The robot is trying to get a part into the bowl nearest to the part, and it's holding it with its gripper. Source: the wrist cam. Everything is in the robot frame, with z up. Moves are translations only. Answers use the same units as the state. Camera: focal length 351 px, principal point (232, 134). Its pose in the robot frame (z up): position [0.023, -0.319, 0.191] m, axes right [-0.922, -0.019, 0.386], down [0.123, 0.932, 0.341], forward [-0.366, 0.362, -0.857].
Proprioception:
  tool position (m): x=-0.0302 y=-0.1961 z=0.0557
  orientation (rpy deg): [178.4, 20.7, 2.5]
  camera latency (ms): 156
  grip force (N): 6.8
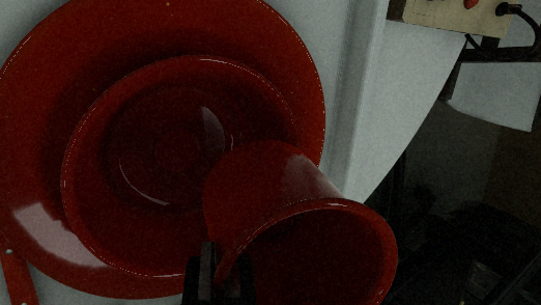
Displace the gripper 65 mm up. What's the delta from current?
x=0.0000 y=0.0000 z=0.0650
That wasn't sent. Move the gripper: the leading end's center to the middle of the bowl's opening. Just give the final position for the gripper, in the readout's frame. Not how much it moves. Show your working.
Now at x=-0.0302 y=-0.1961 z=0.0557
Move by x=0.0375 y=-0.0067 z=-0.0216
x: -0.0302 + 0.0375 = 0.0073
y: -0.1961 - 0.0067 = -0.2028
z: 0.0557 - 0.0216 = 0.0341
Answer: x=0.0073 y=-0.2028 z=0.0341
